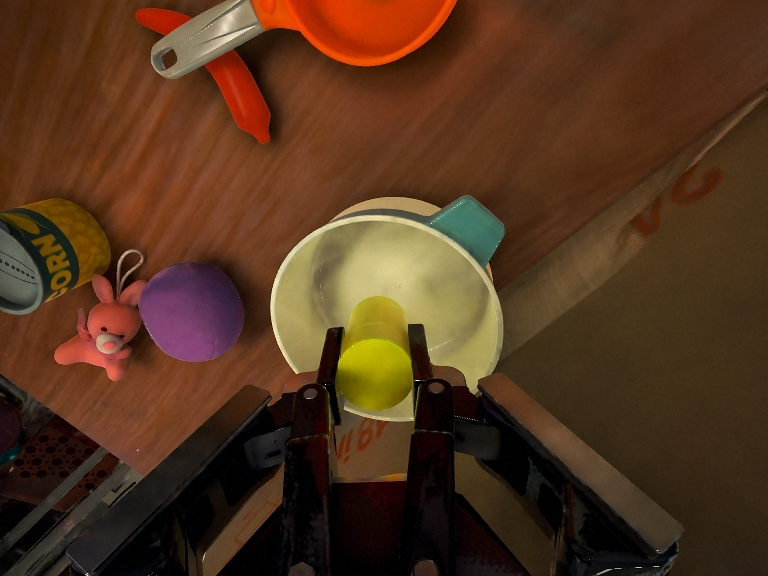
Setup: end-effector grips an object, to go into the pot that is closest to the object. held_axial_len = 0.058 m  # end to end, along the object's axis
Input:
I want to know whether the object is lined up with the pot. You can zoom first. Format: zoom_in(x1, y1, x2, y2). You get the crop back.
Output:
zoom_in(190, 80, 660, 550)
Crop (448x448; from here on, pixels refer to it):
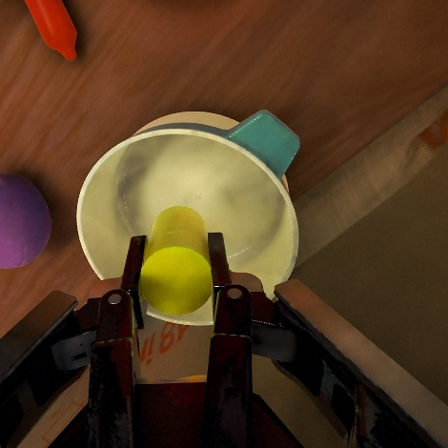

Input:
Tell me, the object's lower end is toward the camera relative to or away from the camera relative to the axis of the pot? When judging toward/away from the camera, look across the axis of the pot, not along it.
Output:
Toward

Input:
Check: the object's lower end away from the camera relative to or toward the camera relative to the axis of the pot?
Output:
Toward

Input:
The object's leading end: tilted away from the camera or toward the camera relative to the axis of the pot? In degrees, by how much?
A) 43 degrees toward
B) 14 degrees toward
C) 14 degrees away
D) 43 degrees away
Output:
C

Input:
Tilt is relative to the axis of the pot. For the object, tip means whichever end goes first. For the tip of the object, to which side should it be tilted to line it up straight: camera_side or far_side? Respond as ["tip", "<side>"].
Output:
["tip", "camera_side"]

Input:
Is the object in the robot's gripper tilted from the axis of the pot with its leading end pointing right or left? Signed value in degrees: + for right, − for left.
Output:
-6

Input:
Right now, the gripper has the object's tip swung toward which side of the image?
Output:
Left
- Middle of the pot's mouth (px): [182, 239]
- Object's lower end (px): [179, 232]
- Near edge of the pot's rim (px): [219, 142]
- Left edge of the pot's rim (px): [82, 200]
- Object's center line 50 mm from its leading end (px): [176, 272]
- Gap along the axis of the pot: 4.1 mm
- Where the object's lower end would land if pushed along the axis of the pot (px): [180, 228]
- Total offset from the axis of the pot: 7.1 mm
